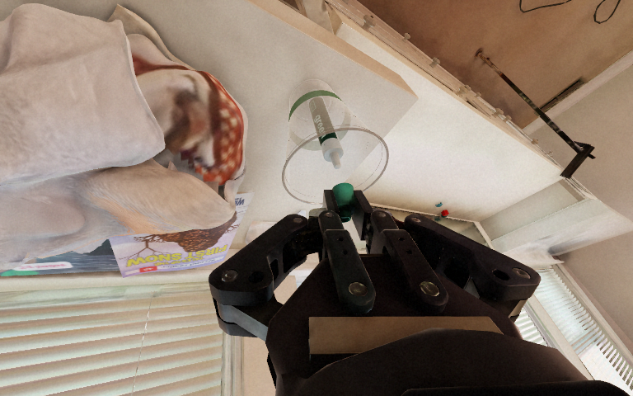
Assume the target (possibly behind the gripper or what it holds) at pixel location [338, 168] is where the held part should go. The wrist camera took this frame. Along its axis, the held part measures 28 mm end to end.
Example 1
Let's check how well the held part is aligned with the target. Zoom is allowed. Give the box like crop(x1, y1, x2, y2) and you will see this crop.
crop(300, 140, 400, 240)
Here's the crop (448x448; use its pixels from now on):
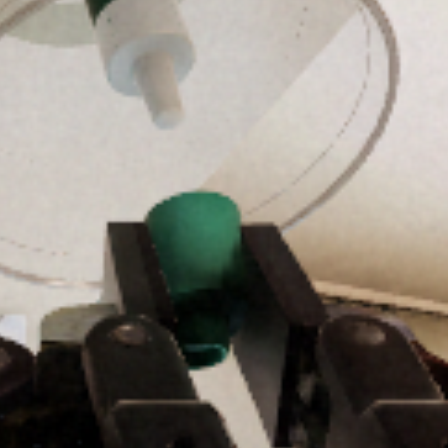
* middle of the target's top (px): (171, 124)
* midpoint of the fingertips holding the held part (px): (186, 273)
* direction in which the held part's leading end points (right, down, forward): [0.02, -0.85, 0.53]
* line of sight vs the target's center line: 50°
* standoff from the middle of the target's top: 19.1 mm
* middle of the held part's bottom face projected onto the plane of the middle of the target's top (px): (163, 138)
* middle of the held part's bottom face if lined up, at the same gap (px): (199, 204)
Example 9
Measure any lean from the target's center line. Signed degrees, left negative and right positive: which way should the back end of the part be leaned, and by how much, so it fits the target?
+13°
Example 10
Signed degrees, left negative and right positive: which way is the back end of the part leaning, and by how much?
-13°
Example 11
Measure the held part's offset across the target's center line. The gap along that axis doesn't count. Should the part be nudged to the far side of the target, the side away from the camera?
No
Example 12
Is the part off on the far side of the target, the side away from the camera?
Yes
